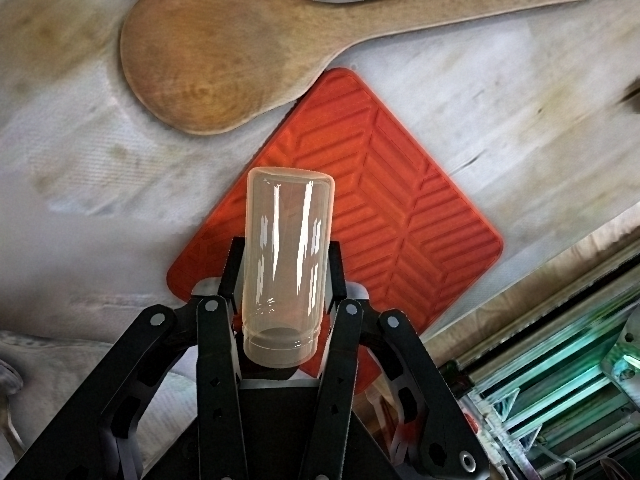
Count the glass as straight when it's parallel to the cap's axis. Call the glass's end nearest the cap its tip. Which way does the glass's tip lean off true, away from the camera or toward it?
Toward
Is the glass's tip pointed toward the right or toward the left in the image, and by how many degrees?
Toward the left, 7°
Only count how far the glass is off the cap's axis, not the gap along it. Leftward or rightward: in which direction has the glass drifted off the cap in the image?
Rightward
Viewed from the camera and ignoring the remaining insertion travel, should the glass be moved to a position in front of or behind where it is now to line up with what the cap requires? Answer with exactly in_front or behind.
behind
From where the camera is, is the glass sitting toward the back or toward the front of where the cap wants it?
front
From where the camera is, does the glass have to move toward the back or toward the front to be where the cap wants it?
back
